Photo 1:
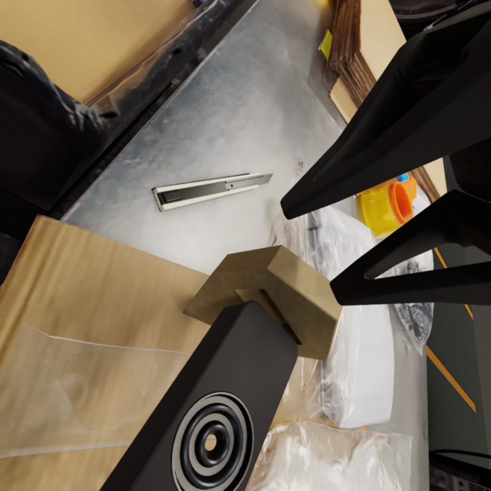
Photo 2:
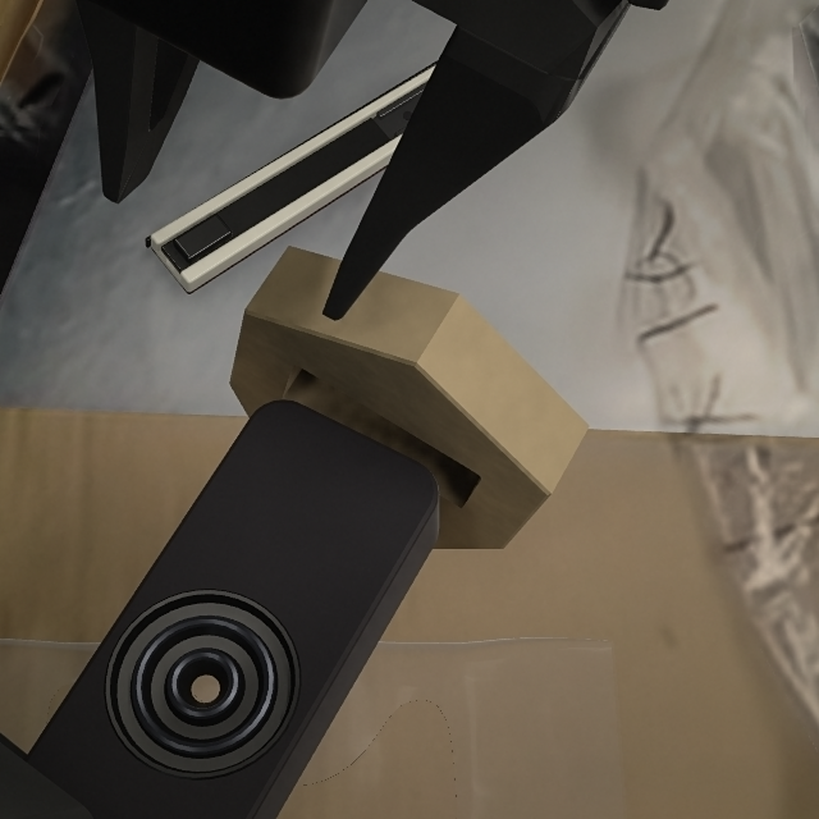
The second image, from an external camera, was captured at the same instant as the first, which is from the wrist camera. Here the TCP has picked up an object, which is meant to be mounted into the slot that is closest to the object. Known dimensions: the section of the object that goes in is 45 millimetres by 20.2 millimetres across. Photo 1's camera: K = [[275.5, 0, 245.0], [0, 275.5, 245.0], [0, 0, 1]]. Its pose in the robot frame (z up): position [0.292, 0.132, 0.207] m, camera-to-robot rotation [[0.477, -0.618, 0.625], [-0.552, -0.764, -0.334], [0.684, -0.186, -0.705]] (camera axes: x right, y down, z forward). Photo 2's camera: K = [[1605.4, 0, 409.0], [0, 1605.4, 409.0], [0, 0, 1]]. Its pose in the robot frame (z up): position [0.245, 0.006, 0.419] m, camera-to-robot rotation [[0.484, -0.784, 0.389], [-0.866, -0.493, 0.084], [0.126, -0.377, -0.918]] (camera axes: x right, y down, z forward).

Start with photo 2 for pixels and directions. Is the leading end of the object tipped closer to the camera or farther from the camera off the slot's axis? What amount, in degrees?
Farther, 1 degree
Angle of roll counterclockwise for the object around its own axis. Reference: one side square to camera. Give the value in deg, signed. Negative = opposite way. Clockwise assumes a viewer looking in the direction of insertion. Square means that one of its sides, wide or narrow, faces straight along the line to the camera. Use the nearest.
14
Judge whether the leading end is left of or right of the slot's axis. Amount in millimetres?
Left, 1.9 mm
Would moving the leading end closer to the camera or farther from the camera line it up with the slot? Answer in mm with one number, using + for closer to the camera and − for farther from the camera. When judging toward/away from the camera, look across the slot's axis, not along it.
-1.4
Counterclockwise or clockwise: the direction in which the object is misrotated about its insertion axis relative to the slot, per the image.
counterclockwise
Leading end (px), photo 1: x=266, y=322
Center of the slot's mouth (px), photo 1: x=269, y=317
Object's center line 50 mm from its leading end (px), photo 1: x=220, y=410
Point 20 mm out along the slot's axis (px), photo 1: x=253, y=346
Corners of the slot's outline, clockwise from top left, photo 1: x=235, y=289, x=264, y=288, x=303, y=345, x=273, y=341
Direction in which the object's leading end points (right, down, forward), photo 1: [0.46, -0.62, 0.64]
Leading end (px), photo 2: x=361, y=449
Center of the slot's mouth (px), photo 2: x=379, y=437
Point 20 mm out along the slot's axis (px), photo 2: x=333, y=512
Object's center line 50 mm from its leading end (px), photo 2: x=240, y=643
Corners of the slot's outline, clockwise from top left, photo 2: x=292, y=362, x=483, y=477, x=461, y=508, x=281, y=399
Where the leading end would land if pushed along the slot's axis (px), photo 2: x=373, y=431
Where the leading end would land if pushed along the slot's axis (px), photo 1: x=269, y=315
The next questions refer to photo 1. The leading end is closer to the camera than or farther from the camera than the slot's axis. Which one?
Closer
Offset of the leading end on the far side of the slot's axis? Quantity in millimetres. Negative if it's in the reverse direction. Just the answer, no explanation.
-2.3
